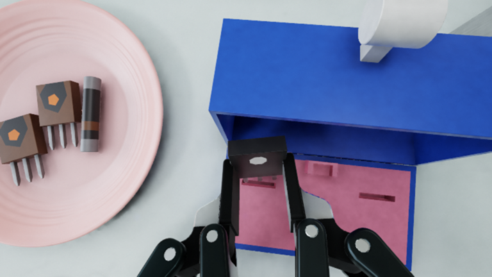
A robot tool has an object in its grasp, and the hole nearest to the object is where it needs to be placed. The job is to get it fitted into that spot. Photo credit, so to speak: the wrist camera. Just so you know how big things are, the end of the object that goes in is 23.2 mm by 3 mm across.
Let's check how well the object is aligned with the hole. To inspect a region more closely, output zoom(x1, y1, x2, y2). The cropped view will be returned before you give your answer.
zoom(200, 140, 330, 270)
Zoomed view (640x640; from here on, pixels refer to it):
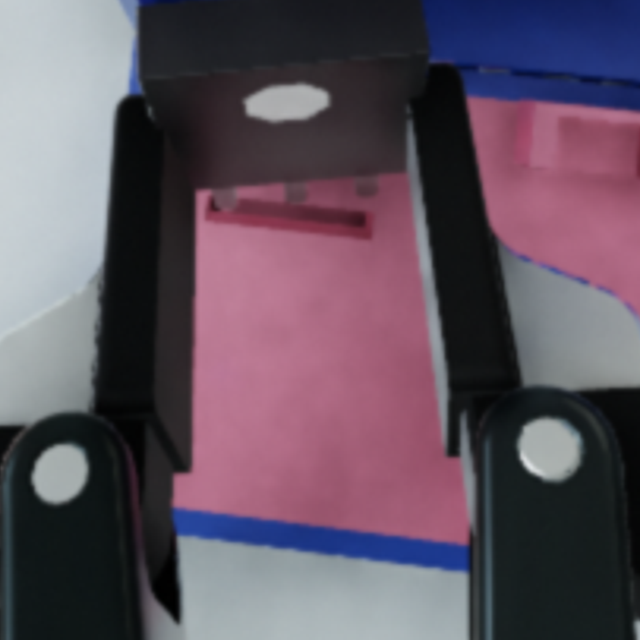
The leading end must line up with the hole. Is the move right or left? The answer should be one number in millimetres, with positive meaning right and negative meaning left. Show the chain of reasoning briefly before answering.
Leading end at (296, 201), hole at (288, 217)
Gap along the axis ≈ 1.9 mm
Pushed straight in, it lands at (296, 199)
Its miss has a component of 7.8 px right
Scale that way ≈ 6.76 px/mm
Offset = 7.8 / 6.76 = 1.2 mm
Answer: -1.2
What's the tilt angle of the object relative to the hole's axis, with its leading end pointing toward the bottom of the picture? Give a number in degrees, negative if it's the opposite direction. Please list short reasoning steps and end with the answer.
Leading end at (296, 201)
50 mm back along its center line: (281, 45)
If it were straight, that would be at (304, 258)
The difference has a component of 209.4 px toward the top of the picture
At about 9.73 px/mm, that's 209.4 / 9.73 = 21.5 mm
Its back end leans asin(21.5 / 50) = 25° that way, so its leading end points toward the bottom of the picture
Answer: 25
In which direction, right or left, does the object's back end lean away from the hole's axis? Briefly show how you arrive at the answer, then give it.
Leading end at (296, 201)
50 mm back along its center line: (281, 45)
If it were straight, that would be at (304, 258)
The difference has a component of 21.4 px left
At about 9.67 px/mm, that's 21.4 / 9.67 = 2.2 mm
Its back end leans asin(2.2 / 50) = 3° that way, so its leading end points right
Answer: left
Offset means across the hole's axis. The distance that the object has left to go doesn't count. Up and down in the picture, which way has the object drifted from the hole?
Up
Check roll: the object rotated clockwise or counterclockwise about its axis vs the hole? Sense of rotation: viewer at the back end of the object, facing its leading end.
counterclockwise
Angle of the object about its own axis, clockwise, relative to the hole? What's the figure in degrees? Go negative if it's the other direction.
-11
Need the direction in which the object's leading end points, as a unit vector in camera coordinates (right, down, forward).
[0.09, 0.50, 0.86]
